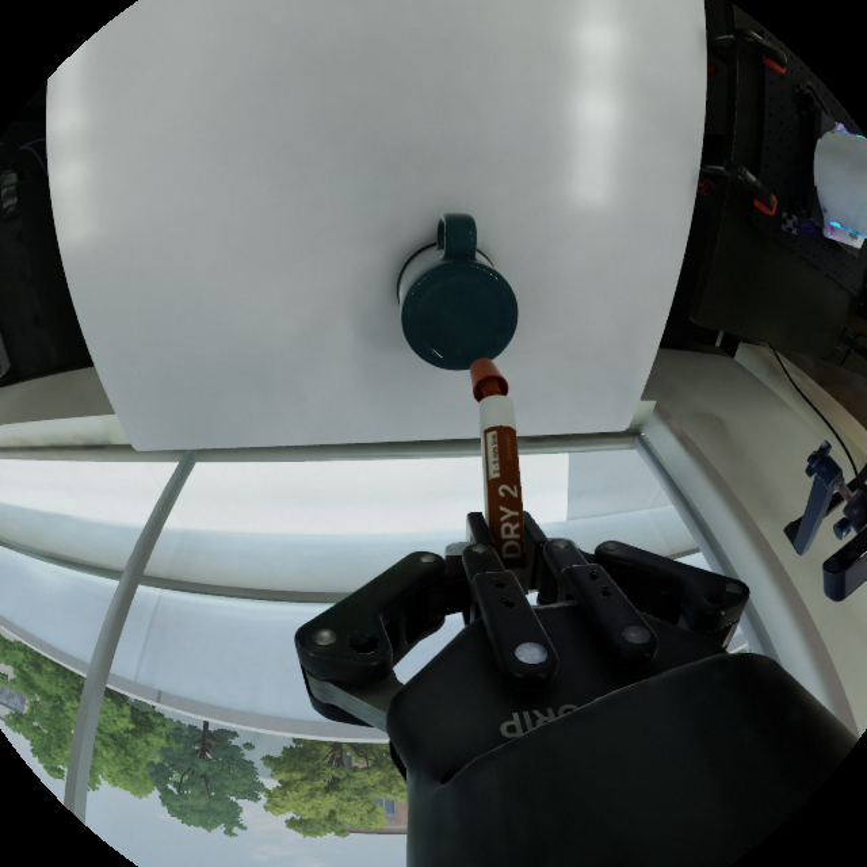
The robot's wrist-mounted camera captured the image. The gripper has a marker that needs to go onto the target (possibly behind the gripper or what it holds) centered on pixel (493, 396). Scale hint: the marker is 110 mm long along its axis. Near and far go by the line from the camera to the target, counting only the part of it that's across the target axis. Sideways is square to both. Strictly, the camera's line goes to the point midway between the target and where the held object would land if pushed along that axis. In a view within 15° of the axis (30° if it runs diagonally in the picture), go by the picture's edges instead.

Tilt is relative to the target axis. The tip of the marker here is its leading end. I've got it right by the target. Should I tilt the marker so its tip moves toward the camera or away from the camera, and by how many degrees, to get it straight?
Tip away from the camera, 21°
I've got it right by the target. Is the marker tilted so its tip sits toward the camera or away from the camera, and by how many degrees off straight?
Tip toward the camera, 21°
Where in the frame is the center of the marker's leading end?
(495, 404)
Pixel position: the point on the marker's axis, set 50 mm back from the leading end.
(504, 502)
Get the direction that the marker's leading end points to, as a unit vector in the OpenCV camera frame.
[0.00, -0.89, 0.46]
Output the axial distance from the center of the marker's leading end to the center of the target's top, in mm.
4.6 mm
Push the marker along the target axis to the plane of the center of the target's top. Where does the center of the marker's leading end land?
(493, 398)
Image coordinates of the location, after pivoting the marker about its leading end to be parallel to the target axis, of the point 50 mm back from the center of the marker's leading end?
(522, 475)
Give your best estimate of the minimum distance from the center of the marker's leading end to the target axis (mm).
1.5 mm
